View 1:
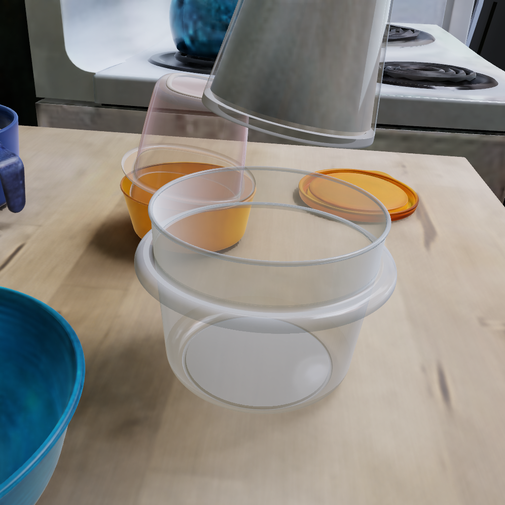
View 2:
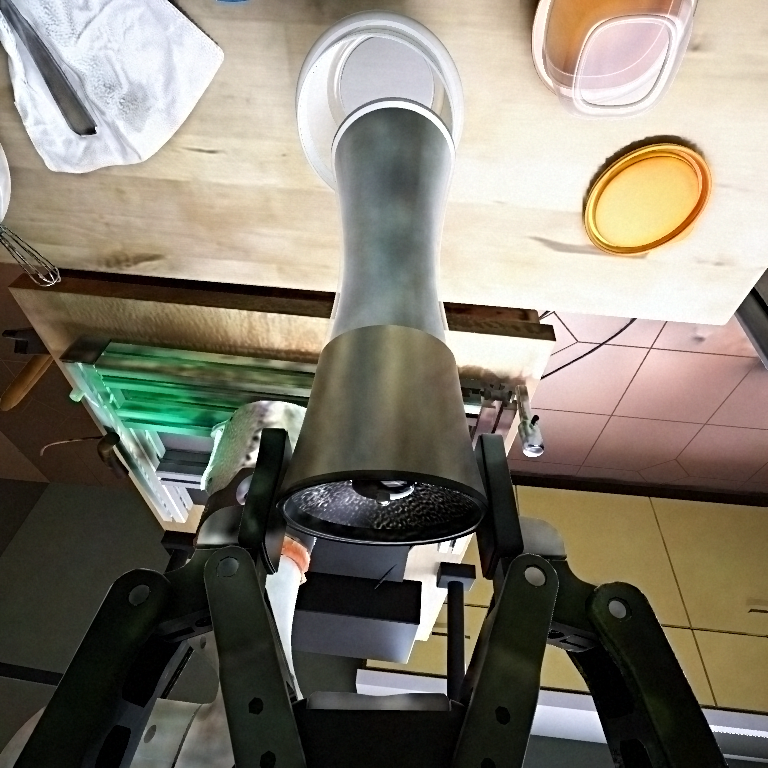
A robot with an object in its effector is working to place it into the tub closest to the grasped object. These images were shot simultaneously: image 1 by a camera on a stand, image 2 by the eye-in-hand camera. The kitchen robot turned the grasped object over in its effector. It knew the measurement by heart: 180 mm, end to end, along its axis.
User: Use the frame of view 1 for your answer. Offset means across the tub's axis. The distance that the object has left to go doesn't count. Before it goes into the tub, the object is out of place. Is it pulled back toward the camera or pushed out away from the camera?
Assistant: Pushed out

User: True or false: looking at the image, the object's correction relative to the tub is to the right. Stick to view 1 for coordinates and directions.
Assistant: False

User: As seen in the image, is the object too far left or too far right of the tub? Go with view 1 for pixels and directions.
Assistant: Too far right

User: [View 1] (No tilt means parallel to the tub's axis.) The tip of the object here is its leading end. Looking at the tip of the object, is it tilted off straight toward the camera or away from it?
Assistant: Toward

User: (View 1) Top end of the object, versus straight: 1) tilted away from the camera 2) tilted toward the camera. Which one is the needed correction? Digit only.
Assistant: 2

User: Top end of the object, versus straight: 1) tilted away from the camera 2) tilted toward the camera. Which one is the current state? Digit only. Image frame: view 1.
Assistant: 1

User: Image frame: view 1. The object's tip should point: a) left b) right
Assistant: b

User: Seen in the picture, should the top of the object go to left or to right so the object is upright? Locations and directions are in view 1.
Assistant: left

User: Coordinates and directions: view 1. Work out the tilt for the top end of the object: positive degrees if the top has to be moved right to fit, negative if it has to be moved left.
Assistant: -10°
